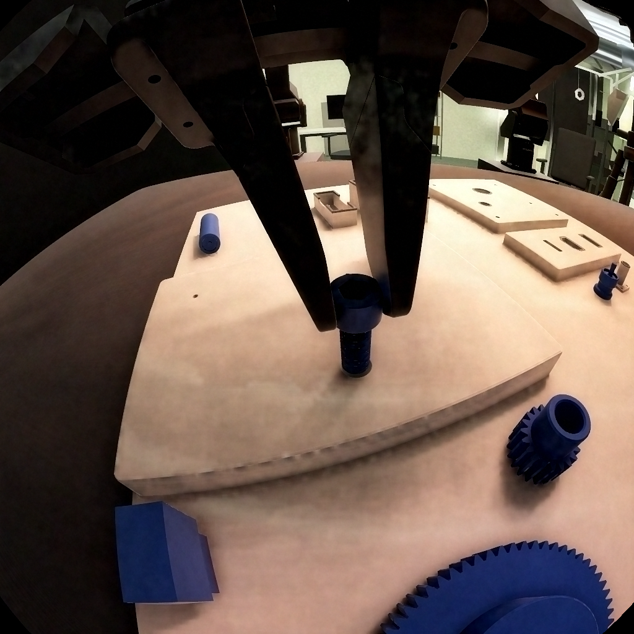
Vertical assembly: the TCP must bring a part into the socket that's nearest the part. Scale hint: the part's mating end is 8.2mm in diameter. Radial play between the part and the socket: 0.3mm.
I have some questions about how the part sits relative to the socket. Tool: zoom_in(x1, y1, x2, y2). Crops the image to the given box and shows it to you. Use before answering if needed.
zoom_in(290, 280, 420, 410)
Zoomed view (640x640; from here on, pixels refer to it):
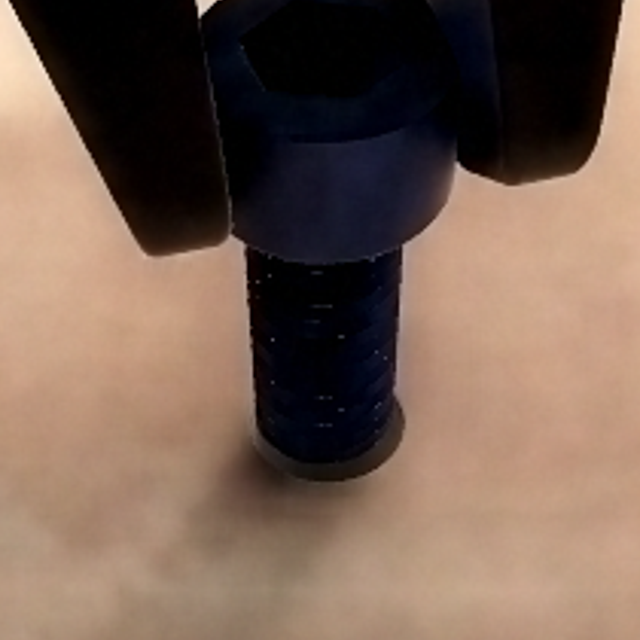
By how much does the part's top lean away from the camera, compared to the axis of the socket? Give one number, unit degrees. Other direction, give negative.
-5
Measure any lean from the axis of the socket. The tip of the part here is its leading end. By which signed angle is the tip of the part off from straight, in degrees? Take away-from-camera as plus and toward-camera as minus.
+5°
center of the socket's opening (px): (327, 421)
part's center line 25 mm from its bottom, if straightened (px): (327, 65)
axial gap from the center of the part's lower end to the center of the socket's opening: 0.9 mm
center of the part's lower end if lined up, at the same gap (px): (327, 411)
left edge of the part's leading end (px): (254, 411)
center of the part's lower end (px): (323, 412)
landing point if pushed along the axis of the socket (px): (323, 422)
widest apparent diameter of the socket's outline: 150 px
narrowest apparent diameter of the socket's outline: 113 px
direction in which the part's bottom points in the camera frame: [0.09, 0.71, 0.70]
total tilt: 5°
